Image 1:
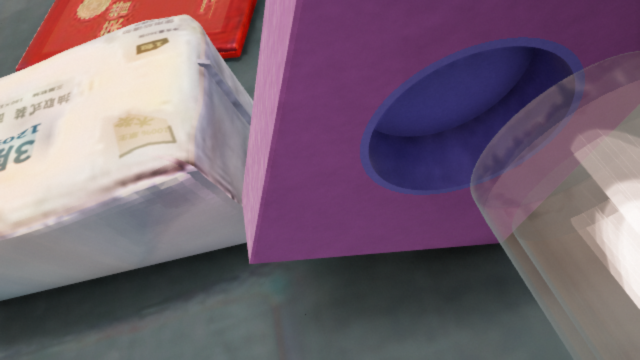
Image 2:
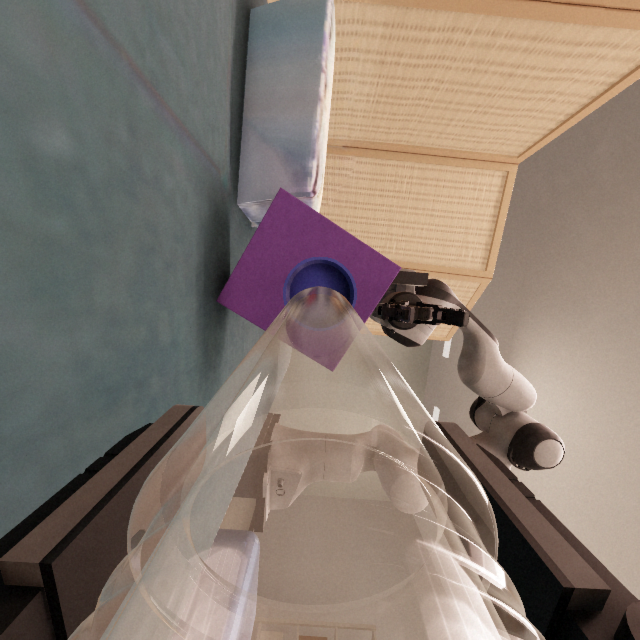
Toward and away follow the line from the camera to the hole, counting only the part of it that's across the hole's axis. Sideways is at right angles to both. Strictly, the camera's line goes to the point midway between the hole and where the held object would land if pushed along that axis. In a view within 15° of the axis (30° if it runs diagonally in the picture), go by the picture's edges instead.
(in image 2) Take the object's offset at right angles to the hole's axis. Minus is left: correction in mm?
1 mm

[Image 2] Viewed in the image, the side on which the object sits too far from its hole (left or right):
Left

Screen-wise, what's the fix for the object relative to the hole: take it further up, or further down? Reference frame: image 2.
Take it further up on the screen.

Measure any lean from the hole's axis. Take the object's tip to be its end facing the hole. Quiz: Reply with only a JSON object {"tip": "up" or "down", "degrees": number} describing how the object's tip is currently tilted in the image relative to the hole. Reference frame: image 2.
{"tip": "up", "degrees": 8}

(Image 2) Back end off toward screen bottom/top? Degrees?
Toward screen bottom, 8°

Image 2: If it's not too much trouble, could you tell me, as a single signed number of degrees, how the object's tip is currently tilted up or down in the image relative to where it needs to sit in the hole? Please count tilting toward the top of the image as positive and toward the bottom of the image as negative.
+8°
